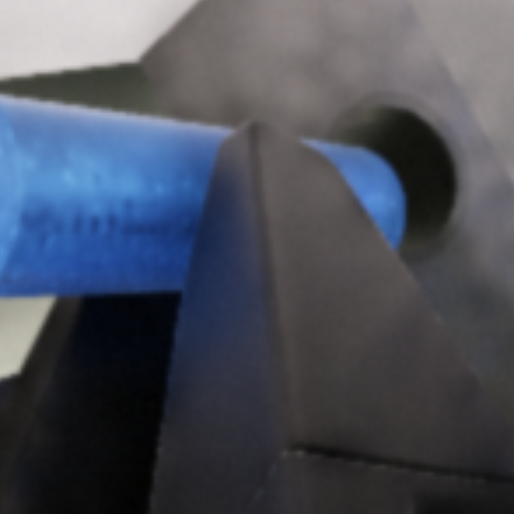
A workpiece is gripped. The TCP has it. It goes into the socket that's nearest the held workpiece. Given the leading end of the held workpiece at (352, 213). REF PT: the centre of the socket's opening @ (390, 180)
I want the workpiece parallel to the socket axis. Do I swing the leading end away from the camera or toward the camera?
Toward
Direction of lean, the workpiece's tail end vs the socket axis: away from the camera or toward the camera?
Toward
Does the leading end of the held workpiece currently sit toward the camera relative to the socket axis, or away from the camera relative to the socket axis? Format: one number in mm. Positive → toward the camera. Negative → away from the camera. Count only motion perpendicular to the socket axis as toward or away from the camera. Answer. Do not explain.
-4.1
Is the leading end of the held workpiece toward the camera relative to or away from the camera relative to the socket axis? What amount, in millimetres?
4.1 mm away
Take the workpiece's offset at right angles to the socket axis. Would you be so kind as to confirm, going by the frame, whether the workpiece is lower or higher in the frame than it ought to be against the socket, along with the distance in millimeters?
Lower, 2.0 mm
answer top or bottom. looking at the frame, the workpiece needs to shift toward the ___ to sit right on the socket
top
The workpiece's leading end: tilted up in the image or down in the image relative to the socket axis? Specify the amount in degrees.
12° down
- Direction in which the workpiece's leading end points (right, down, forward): [0.63, 0.09, 0.77]
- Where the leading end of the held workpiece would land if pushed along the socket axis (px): (368, 207)
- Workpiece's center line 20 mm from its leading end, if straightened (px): (235, 257)
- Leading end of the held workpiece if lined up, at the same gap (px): (374, 185)
